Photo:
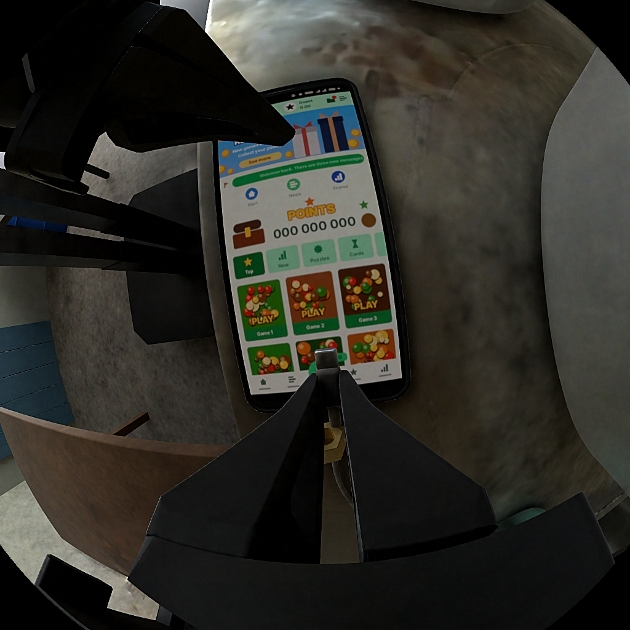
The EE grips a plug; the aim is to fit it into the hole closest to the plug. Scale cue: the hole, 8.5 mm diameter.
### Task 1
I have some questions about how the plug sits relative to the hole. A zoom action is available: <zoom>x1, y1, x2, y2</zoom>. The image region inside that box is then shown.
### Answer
<zoom>280, 360, 390, 470</zoom>
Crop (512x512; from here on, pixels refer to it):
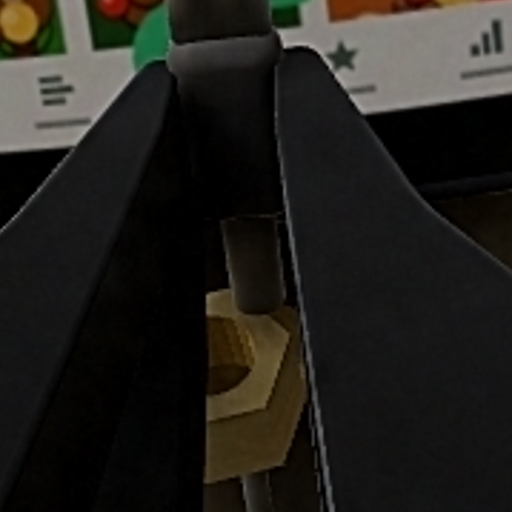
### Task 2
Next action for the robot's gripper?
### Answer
Swing the plug's back end 5° to the left and 14° nearer to the camera, pivoting on its leading end. Shift the plug 0.59 cm to the left and 0.32 cm nearer to the camera. Then slide it straight in.
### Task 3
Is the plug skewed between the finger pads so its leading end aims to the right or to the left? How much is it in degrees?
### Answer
0°
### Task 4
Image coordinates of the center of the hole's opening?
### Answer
[209, 355]
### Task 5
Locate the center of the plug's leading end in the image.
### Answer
[259, 297]
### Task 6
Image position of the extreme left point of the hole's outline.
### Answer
[163, 368]
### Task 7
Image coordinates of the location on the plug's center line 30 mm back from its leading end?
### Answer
[221, 28]
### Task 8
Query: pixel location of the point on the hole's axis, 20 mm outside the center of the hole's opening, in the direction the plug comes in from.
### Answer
[169, 242]
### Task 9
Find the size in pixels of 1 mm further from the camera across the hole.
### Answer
9.4
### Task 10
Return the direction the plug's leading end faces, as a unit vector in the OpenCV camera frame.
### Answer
[0.14, 0.92, 0.37]
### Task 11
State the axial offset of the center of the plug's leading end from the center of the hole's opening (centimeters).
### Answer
0.22 cm
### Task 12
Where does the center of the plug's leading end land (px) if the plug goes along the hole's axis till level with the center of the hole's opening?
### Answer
[262, 309]
